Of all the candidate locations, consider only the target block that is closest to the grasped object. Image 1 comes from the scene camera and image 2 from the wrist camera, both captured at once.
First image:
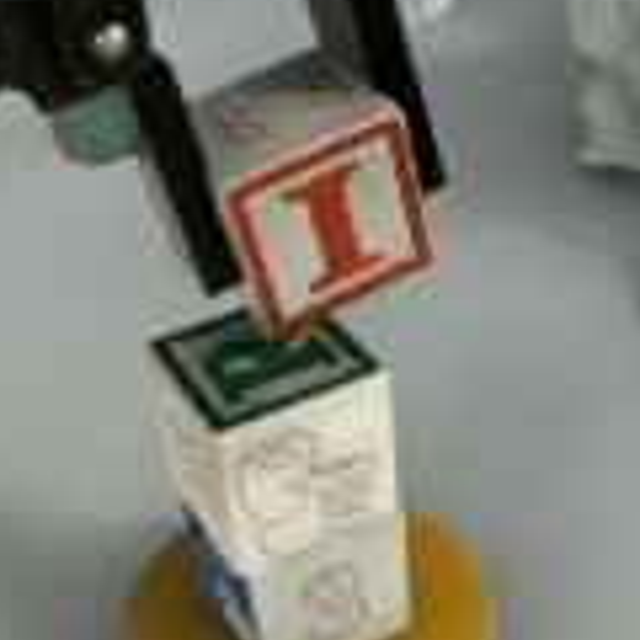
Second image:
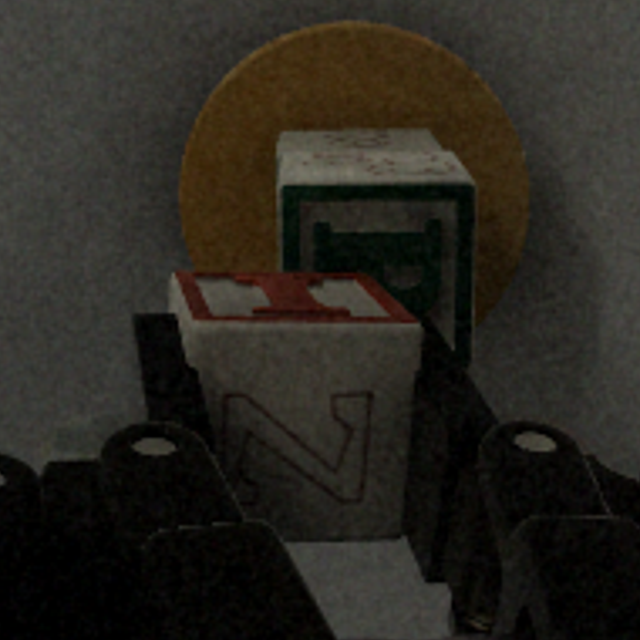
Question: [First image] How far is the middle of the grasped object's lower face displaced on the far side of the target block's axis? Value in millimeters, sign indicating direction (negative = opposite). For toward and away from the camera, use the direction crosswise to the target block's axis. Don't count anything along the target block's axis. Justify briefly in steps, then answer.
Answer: The first image: leading end at x=318, y=259, target block at x=262, y=353
The second image: leading end at x=267, y=368, target block at x=378, y=278
Let g be the gap along the axis, d the offset away from the first image's camera, and s the offset to the right in the first image
s ≈ 10.8 mm
In the first image it looks 14.6 mm out along the axis: 0.82 g + 0.57 d - 0.02 s = 14.6
In the second image it looks 10.0 mm out along the axis: 0.25 g + 0.8 d - 0.55 s = 10.0
Solving: g = 5.4 mm, d = 18.2 mm
Answer: 18.2

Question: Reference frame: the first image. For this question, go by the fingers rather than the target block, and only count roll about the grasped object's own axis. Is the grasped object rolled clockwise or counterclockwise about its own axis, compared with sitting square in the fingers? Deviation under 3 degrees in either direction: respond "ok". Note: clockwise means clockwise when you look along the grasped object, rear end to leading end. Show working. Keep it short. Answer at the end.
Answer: Across its leading end, its midline runs from x=238, y=298 to x=396, y=223
Square in the fingers, that would run from x=238, y=298 to x=396, y=222
So it's rolled about 0°
Answer: ok

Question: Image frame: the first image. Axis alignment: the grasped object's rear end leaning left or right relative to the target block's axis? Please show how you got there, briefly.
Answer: Leading end at x=318, y=259
30 mm back along its center line: x=274, y=110
If it were straight, that would be at x=305, y=96
The difference has a component of 32.4 px left
At about 6.43 px/mm, that's 32.4 / 6.43 = 5.0 mm
Its rear end leans asin(5.0 / 30) = 10° that way, so its leading end points right
Answer: left

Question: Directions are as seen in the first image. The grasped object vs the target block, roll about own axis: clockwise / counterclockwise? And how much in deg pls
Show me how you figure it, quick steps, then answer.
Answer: Across its leading end, its midline runs from x=238, y=298 to x=396, y=223
Matched to the target block, that would run from x=241, y=301 to x=393, y=220
So it's rolled about 4° clockwise
Answer: clockwise, 4 degrees

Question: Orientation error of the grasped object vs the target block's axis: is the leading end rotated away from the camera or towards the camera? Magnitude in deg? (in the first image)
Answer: away, 6 degrees

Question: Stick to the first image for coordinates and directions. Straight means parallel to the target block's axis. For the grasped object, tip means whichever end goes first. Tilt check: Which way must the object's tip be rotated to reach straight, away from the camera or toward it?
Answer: The tip must be rotated 6° toward the camera.
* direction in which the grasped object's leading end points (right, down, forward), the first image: [0.15, 0.69, 0.71]
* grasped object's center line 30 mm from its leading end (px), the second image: x=303, y=437
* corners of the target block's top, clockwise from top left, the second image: x=276, y=180, x=478, y=179, x=474, y=373, x=280, y=373
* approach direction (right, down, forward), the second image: [0.18, -0.34, 0.92]
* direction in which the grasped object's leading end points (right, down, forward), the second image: [-0.01, -0.31, 0.95]
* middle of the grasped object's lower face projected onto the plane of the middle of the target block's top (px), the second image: x=268, y=357
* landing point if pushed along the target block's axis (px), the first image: x=320, y=286
